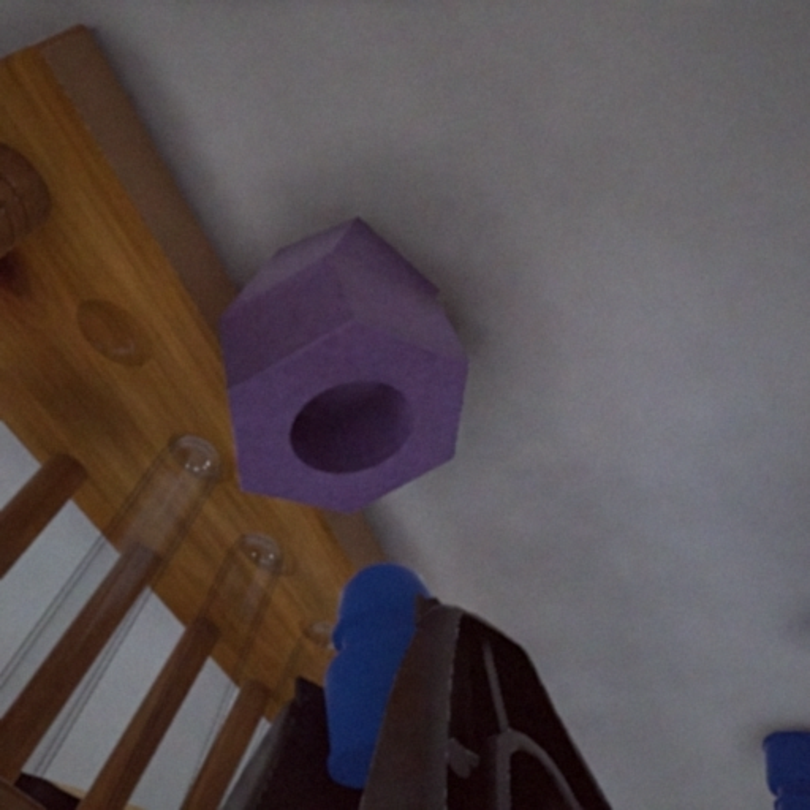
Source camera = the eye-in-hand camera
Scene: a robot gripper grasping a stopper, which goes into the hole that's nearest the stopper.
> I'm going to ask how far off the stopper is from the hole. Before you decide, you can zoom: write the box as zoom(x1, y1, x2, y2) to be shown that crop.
zoom(60, 270, 550, 760)
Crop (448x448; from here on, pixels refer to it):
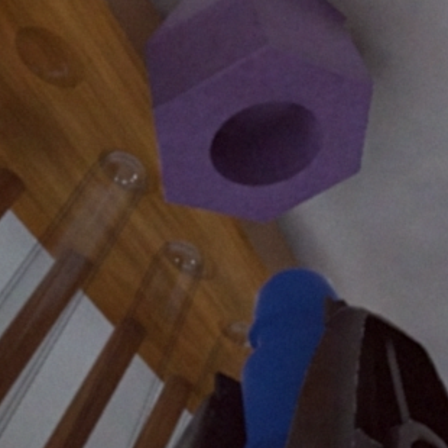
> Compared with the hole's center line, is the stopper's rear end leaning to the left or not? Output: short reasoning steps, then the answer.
Leading end at (292, 282)
10 mm back along its center line: (306, 356)
If it were straight, that would be at (312, 353)
The difference has a component of 6.9 px to the left
At about 8.62 px/mm, that's 6.9 / 8.62 = 0.8 mm
Its rear end leans asin(0.8 / 10) = 5° that way, so its leading end points to the right
=> yes
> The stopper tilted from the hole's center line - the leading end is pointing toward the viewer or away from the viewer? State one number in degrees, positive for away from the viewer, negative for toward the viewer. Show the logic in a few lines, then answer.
If it were straight, the stopper would be seen about 57° from end-on
It's seen about 59° from end-on
Its rear end leans 59 - 57 = 2° away from the viewer, so its leading end points toward the viewer
=> -2
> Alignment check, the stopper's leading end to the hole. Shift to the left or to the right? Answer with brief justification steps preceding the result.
Leading end at (292, 282), hole at (267, 145)
Gap along the axis ≈ 24.4 mm
Pushed straight in, it lands at (254, 150)
Its miss has a component of 13.5 px to the left
Scale that way ≈ 6.55 px/mm
Offset = 13.5 / 6.55 = 2.1 mm
=> right
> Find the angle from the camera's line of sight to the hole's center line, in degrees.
46 degrees
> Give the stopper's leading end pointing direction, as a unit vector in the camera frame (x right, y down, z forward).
[-0.19, -0.70, 0.69]
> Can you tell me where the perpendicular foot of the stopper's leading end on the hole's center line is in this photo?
(307, 277)
